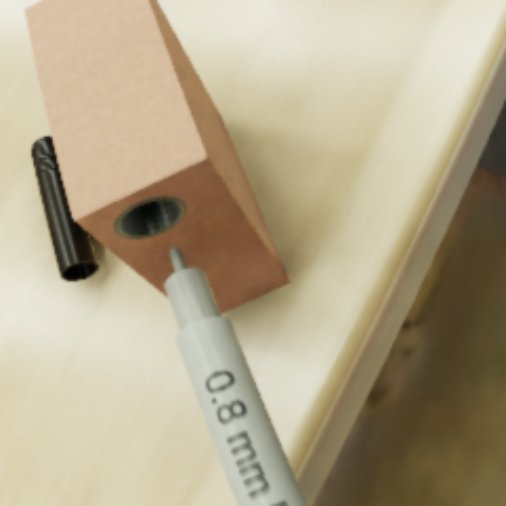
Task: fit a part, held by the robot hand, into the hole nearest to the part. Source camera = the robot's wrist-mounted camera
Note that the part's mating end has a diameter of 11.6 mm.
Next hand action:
Swing the part's tail end 6° away from the camera, pivoting on its leading end. Move the part 2.5 mm left and 9.4 mm towards the camera. Then guide it straight in.
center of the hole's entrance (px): (150, 218)
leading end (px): (173, 247)
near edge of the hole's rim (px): (145, 203)
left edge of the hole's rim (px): (121, 228)
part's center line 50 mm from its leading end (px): (256, 467)
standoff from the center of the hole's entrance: 3.2 mm
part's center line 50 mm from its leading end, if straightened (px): (258, 472)
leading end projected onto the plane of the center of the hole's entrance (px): (168, 235)
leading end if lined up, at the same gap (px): (155, 231)
